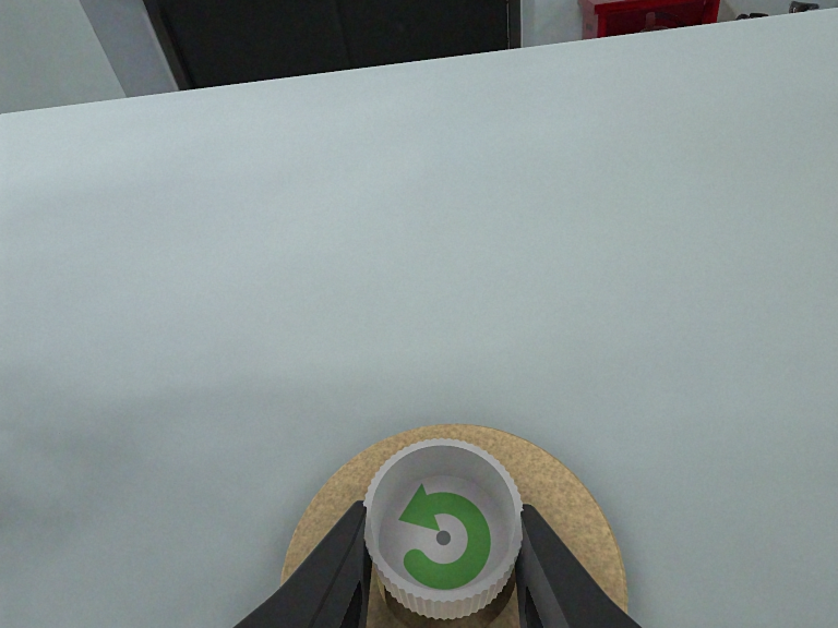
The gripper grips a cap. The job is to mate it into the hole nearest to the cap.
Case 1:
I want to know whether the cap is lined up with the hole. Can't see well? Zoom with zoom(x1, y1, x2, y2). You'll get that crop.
zoom(310, 358, 580, 628)
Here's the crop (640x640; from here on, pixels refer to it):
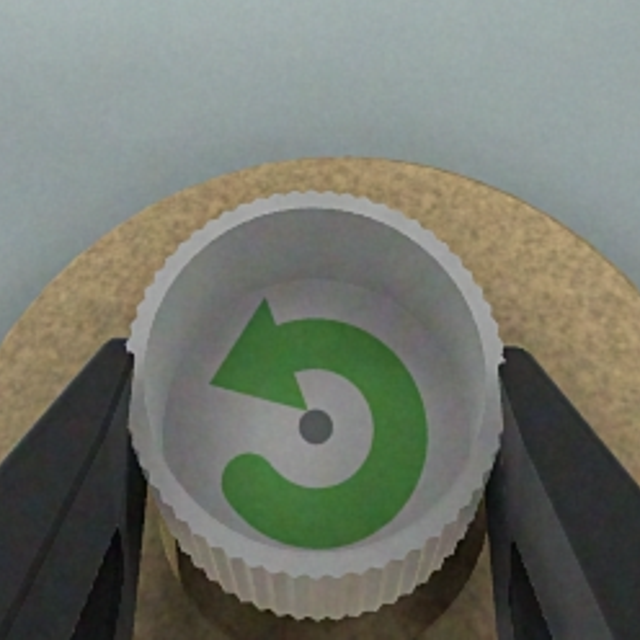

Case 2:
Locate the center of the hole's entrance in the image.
(321, 477)

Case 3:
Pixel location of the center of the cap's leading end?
(315, 433)

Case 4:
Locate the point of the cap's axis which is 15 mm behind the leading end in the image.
(313, 373)

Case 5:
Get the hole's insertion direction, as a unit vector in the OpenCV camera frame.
[0.13, 0.76, 0.63]

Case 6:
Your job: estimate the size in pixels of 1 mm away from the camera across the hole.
10.4

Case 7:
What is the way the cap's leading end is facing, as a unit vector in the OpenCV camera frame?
[0.04, 0.67, 0.74]

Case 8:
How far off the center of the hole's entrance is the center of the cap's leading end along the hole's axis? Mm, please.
8.4 mm

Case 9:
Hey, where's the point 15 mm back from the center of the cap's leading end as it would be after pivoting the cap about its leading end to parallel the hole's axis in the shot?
(297, 348)

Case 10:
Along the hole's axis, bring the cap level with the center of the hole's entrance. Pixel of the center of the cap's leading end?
(324, 474)

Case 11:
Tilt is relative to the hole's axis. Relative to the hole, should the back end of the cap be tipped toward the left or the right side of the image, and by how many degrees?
Toward the left side, 3 degrees

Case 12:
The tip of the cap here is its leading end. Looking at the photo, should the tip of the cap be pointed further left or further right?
It should be pointed further right.

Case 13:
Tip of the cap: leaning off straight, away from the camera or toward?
Away

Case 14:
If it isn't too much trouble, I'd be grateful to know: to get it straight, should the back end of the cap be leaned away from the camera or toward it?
Away
